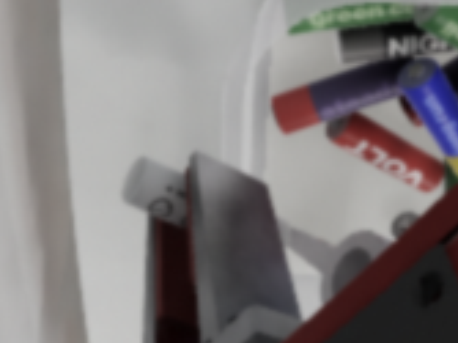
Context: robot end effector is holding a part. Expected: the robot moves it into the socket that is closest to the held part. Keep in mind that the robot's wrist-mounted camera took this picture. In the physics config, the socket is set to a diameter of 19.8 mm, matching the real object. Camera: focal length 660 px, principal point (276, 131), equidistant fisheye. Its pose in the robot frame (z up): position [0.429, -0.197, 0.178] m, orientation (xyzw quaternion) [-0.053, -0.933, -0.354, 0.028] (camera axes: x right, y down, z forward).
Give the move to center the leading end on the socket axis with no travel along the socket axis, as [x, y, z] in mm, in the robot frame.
[3.4, 3.8, -3.2]
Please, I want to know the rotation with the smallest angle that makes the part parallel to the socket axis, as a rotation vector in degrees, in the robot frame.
[0, 0, 0]
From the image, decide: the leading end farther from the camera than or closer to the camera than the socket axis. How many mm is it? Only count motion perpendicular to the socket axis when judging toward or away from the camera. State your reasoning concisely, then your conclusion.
Leading end at (281, 242), socket at (351, 275)
Gap along the axis ≈ 33.7 mm
Pushed straight in, it lands at (363, 275)
Its miss has a component of 10.8 px closer to the camera
Scale that way ≈ 1.87 px/mm
Offset = 10.8 / 1.87 = 5.8 mm
So: 5.8 mm closer
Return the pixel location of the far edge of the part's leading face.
(271, 238)
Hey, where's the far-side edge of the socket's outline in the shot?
(334, 269)
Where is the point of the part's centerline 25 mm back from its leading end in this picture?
(210, 212)
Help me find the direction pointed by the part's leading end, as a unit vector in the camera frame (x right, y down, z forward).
[0.79, 0.41, 0.45]
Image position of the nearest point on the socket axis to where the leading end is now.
(270, 243)
